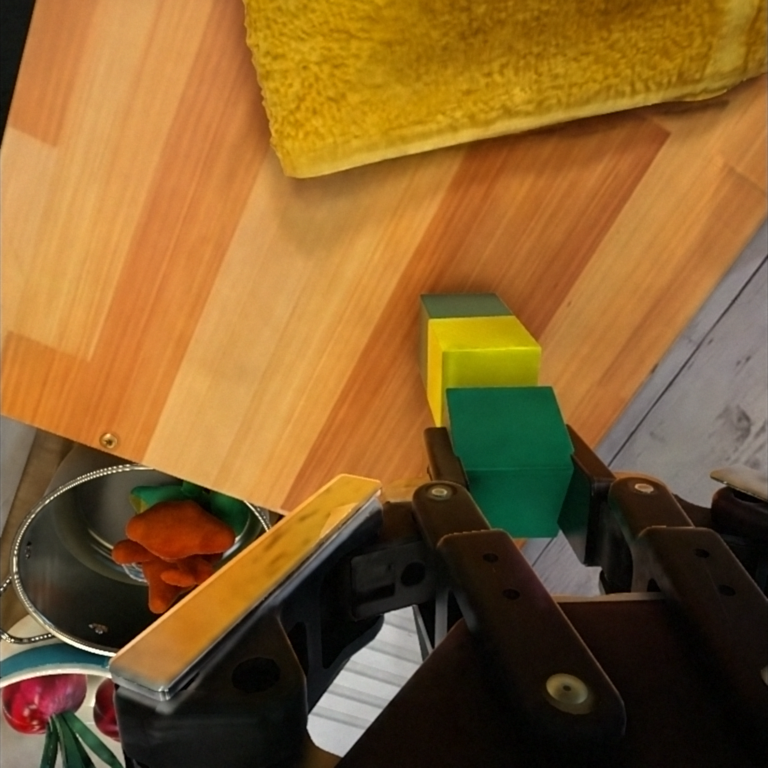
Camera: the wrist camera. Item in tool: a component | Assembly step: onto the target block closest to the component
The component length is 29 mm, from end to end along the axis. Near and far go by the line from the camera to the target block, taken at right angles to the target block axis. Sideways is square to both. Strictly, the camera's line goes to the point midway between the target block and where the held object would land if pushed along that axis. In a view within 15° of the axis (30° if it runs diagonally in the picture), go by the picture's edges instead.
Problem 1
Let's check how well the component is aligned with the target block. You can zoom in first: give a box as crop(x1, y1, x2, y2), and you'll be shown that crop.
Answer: crop(350, 310, 610, 570)
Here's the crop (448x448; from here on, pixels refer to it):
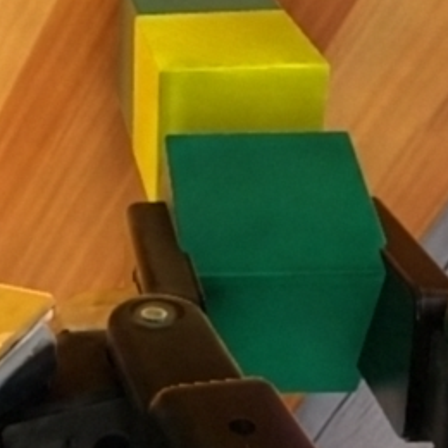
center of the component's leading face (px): [246, 195]
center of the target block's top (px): [240, 146]
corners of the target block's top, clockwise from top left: [158, 71], [332, 63], [316, 215], [154, 224]
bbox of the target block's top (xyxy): [154, 63, 332, 224]
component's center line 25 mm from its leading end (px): [272, 316]
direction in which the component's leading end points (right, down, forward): [-0.02, -0.67, 0.74]
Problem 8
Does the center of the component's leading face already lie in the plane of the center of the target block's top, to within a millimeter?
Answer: no
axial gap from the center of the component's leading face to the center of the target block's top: 10 mm
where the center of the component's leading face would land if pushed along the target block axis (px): [232, 167]
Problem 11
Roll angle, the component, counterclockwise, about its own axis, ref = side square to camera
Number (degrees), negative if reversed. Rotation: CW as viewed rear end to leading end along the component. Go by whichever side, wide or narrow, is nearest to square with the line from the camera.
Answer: -15
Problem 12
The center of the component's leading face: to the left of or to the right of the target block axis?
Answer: left
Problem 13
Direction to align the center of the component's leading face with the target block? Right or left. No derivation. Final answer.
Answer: right
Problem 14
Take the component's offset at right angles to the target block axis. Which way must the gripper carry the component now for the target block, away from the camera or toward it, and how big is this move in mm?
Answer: Toward the camera, 3 mm.
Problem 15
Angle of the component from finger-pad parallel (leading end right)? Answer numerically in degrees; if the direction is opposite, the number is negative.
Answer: 0
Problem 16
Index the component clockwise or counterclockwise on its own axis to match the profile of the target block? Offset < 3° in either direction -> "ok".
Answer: ok
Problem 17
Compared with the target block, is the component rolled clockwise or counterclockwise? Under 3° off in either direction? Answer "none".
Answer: none
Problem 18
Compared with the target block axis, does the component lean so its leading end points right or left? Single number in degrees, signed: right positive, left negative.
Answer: +10
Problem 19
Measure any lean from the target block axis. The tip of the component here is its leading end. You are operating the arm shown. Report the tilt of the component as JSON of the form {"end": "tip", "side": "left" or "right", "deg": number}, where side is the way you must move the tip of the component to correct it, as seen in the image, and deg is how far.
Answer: {"end": "tip", "side": "left", "deg": 10}
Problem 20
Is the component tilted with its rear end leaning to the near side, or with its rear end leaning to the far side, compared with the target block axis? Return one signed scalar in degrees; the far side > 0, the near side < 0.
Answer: +14
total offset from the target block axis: 4 mm
